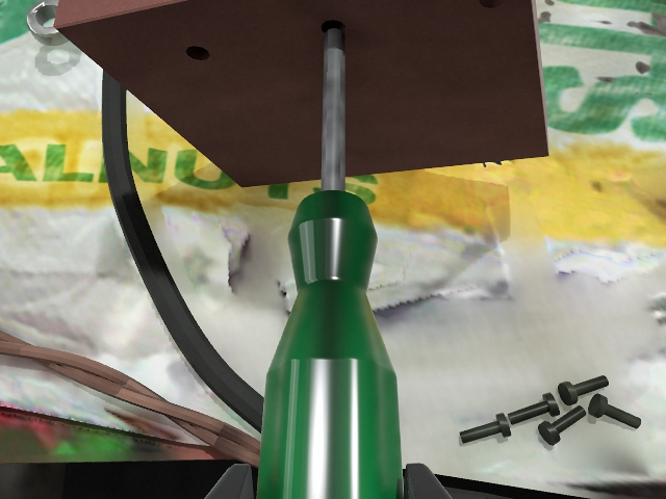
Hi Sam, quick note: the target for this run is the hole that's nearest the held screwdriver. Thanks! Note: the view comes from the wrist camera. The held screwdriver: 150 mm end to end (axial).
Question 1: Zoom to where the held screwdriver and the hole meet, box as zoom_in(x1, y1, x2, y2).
zoom_in(230, 0, 410, 180)
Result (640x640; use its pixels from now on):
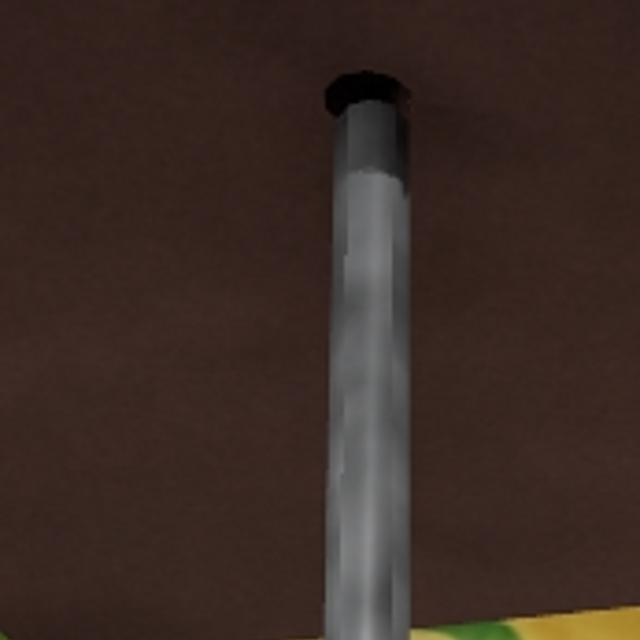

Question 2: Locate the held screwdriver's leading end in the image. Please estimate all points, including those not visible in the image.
(372, 124)

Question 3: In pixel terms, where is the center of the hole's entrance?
(368, 100)

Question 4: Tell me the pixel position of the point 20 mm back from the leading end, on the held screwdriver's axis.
(370, 351)

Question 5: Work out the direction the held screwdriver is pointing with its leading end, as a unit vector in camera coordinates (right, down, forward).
[0.01, -0.88, 0.48]

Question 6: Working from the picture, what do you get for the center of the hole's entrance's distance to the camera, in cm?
16.6 cm

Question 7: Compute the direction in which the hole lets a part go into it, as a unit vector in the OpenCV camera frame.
[0.05, -0.95, 0.31]

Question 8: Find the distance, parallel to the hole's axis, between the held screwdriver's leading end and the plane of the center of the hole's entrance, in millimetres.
1.3 mm

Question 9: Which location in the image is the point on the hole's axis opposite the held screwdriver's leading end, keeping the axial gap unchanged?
(367, 116)

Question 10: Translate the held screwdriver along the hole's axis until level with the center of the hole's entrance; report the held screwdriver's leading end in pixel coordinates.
(373, 108)

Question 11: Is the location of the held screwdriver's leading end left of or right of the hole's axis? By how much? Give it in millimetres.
0.4 mm right

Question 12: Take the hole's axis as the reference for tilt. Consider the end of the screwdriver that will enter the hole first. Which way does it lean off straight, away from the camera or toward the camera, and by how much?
Away from the camera, 11°

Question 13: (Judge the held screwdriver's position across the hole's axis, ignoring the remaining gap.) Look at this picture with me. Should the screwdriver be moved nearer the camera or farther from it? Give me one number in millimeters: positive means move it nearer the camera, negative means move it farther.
+0.8 mm

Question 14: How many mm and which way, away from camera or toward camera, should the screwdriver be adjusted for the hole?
0.8 mm toward the camera.
